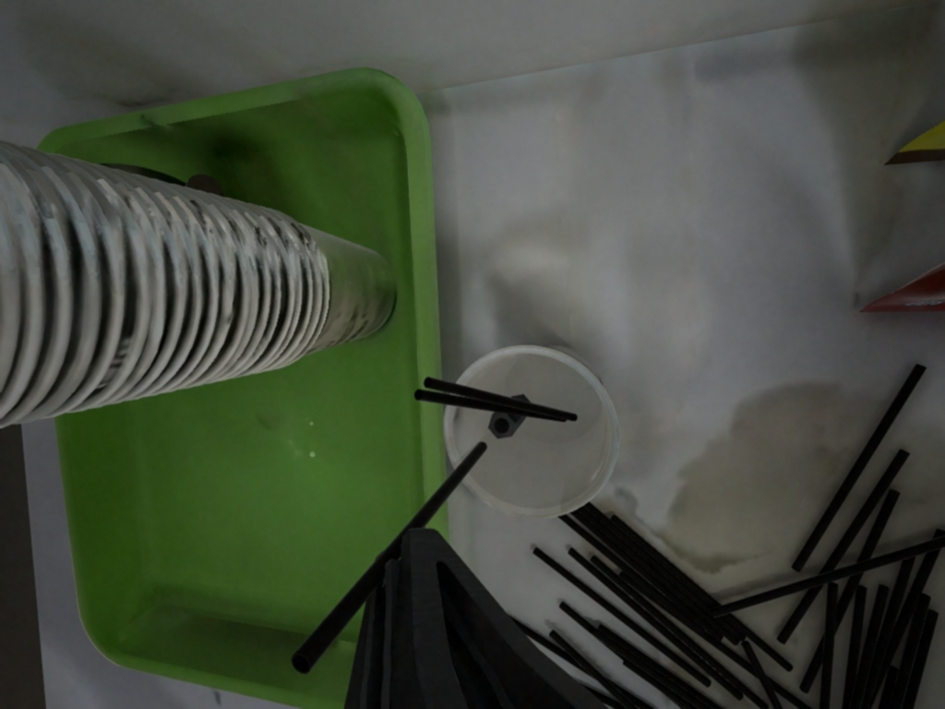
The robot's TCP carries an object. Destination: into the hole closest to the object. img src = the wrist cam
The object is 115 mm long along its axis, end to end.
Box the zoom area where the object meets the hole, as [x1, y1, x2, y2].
[440, 410, 540, 510]
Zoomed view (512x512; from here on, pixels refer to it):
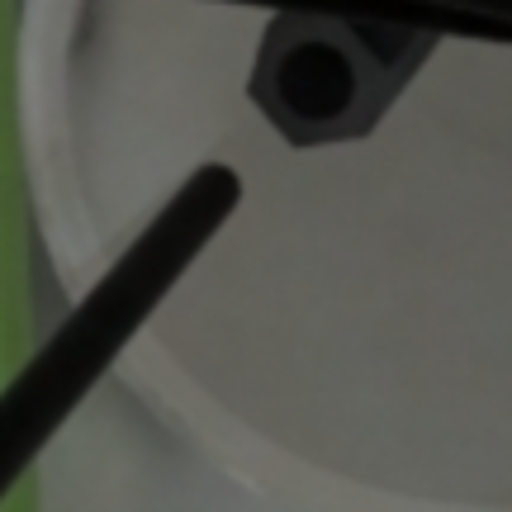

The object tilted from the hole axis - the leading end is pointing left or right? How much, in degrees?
right, 2 degrees

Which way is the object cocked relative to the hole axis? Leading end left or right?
right

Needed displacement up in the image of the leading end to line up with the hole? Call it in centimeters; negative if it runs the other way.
0.0

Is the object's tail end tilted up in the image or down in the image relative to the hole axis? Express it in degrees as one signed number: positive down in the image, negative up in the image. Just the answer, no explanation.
+4
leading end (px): (215, 188)
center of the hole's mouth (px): (315, 81)
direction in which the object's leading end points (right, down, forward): [0.31, -0.17, 0.94]
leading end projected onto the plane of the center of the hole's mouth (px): (314, 80)
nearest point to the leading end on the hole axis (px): (216, 189)
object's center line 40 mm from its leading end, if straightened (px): (51, 367)
